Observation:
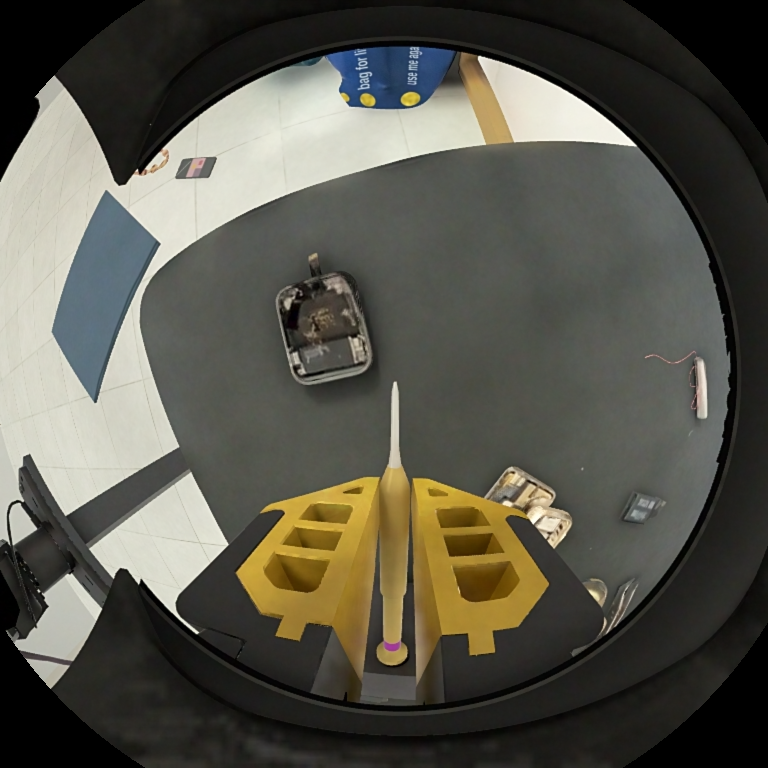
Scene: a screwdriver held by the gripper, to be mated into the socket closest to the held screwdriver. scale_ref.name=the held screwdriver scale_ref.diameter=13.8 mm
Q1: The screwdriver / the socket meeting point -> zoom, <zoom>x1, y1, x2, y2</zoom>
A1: <zoom>330, 590, 450, 710</zoom>
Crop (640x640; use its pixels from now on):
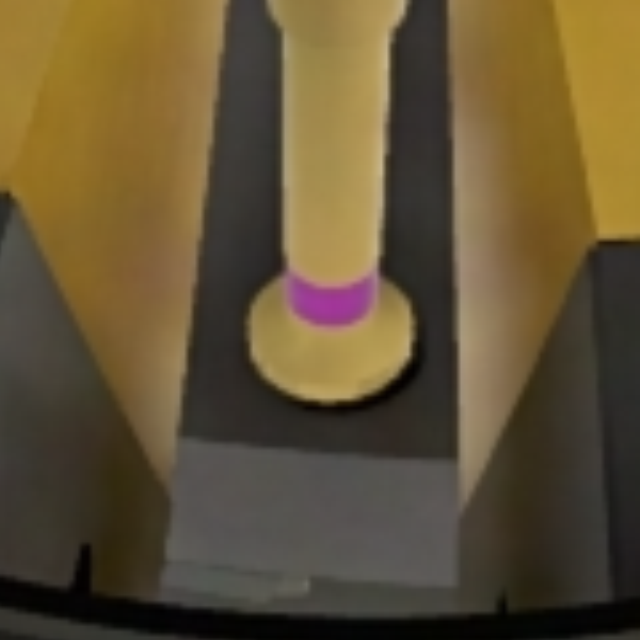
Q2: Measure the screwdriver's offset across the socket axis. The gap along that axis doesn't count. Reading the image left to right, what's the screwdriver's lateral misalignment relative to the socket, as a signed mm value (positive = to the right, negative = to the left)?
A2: -1 mm
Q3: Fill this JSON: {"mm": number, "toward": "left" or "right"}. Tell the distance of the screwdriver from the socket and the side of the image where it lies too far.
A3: {"mm": 1, "toward": "left"}
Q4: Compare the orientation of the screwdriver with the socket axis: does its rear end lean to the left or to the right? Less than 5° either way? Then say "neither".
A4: right
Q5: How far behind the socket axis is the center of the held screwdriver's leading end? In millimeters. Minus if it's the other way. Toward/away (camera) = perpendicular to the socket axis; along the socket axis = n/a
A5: -4
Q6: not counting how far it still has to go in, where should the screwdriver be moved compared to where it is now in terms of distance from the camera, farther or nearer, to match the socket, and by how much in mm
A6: farther, 4 mm
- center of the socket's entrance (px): (344, 347)
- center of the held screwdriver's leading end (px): (330, 344)
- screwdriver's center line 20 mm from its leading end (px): (332, 226)
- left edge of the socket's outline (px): (262, 368)
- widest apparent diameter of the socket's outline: 167 px
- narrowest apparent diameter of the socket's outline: 126 px
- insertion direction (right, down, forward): [0.16, 0.97, 0.17]
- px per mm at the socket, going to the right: 10.9
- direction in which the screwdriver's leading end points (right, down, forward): [0.00, 0.99, 0.15]
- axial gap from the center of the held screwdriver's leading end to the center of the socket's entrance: 7 mm
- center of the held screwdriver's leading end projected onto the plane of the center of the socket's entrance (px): (342, 380)
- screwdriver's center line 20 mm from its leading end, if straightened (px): (292, 231)
